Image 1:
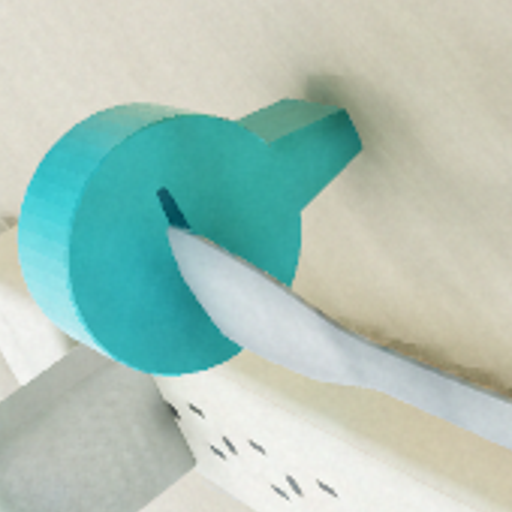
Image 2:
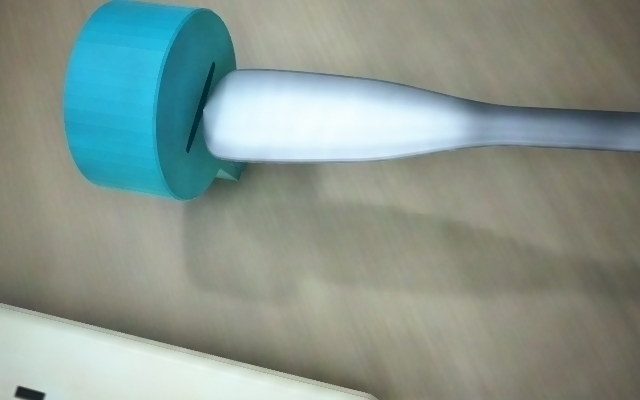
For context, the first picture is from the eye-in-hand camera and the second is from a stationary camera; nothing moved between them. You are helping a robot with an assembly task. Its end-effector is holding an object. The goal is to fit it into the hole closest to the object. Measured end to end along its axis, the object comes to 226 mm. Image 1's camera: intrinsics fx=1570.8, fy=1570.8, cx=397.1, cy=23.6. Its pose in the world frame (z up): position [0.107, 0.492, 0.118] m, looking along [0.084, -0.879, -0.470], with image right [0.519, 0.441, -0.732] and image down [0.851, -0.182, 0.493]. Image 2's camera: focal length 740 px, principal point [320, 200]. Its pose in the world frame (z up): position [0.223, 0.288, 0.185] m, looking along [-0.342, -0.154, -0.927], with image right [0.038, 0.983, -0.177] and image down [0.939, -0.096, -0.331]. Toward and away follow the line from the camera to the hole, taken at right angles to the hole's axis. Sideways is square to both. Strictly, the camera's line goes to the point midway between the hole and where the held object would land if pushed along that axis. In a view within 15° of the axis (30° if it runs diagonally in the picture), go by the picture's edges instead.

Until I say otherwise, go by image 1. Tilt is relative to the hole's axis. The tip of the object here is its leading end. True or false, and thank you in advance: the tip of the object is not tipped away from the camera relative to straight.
False
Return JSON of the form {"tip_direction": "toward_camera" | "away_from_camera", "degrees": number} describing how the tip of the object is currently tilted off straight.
{"tip_direction": "away_from_camera", "degrees": 3.6}
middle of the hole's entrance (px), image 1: [190, 245]
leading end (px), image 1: [186, 274]
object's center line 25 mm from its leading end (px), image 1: [252, 302]
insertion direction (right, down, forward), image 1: [-0.56, -0.05, 0.82]
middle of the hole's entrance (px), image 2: [201, 106]
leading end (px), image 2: [204, 111]
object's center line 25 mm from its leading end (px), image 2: [310, 119]
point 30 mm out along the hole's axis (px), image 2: [325, 124]
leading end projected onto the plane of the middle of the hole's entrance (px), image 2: [192, 109]
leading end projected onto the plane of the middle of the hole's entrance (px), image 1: [178, 271]
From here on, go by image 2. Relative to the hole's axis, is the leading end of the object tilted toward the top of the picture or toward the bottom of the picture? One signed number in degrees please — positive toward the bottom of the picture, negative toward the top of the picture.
3.4
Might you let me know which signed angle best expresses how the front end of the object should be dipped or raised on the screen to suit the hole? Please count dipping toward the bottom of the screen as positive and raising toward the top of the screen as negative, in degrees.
-3.4°
